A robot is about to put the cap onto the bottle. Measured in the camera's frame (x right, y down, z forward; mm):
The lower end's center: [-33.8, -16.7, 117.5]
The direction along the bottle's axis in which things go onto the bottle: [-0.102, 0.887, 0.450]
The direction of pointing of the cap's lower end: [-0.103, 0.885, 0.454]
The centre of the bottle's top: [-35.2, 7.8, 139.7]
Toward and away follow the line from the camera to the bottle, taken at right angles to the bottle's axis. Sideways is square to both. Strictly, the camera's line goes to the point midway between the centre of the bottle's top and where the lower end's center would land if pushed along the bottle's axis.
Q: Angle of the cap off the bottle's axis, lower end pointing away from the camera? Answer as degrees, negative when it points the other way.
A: +0.2
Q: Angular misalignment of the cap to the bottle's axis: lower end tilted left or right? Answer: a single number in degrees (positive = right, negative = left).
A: +0.1
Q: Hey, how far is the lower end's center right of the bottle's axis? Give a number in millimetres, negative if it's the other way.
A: -4
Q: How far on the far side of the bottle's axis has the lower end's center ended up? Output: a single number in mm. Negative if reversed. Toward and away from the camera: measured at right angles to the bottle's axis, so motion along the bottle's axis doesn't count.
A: -8
